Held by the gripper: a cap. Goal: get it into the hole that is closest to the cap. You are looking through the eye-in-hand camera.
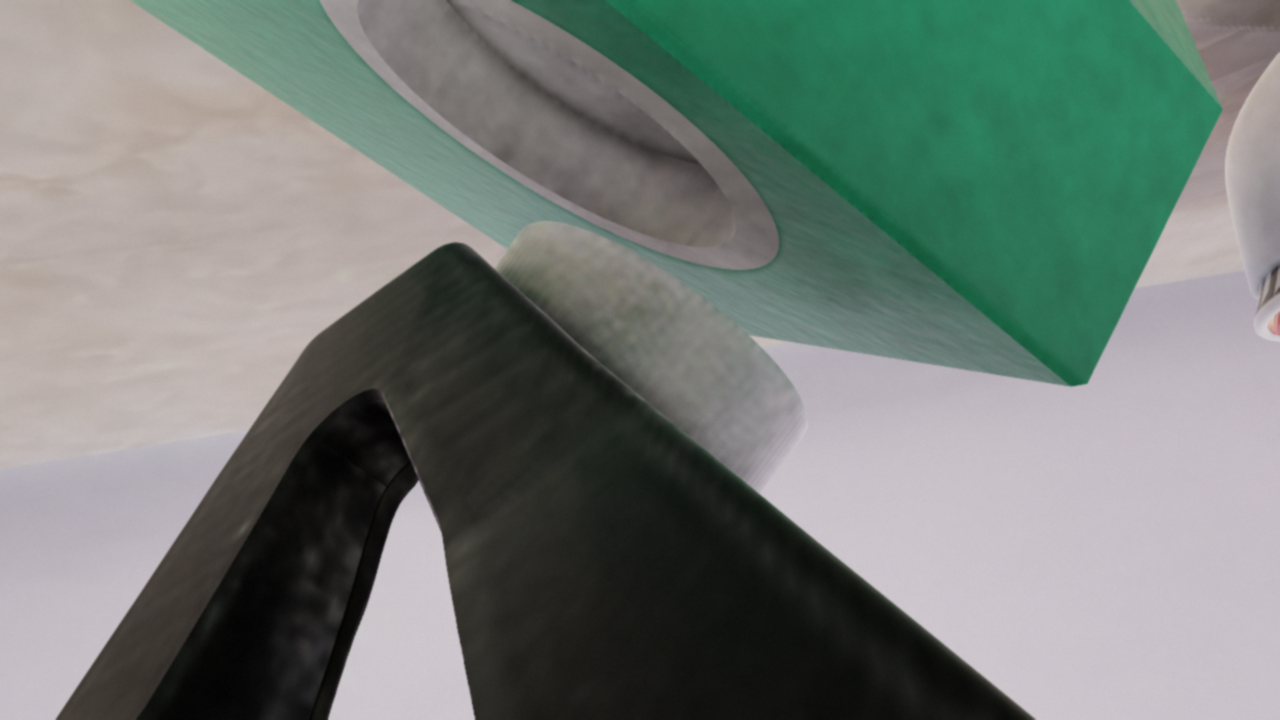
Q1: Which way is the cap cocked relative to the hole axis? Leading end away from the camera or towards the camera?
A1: away
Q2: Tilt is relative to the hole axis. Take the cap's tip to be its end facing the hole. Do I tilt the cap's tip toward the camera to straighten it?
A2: Yes.
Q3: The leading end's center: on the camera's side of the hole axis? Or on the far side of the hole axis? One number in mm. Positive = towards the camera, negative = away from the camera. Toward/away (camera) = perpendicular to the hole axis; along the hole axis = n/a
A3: -8.9
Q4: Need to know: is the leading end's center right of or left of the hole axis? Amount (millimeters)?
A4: right, 14.2 mm
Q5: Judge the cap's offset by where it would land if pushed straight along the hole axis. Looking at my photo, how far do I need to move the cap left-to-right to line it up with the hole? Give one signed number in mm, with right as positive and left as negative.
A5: -14.2 mm
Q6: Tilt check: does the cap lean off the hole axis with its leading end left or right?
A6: right
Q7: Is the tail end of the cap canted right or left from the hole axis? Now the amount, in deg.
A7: left, 6.8°
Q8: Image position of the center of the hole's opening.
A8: [547, 132]
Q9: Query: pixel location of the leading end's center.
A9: [661, 333]
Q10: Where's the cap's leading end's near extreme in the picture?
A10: [706, 298]
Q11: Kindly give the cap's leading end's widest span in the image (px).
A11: 348 px
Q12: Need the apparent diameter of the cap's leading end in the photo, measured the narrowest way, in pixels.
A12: 94 px
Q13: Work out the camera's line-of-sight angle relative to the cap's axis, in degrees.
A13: 74.5°
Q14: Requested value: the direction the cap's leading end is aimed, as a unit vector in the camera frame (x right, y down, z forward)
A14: [0.57, -0.79, 0.23]
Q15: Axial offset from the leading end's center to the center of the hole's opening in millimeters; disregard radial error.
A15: 6.4 mm
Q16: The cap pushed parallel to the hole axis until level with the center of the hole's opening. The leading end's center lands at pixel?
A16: [702, 261]
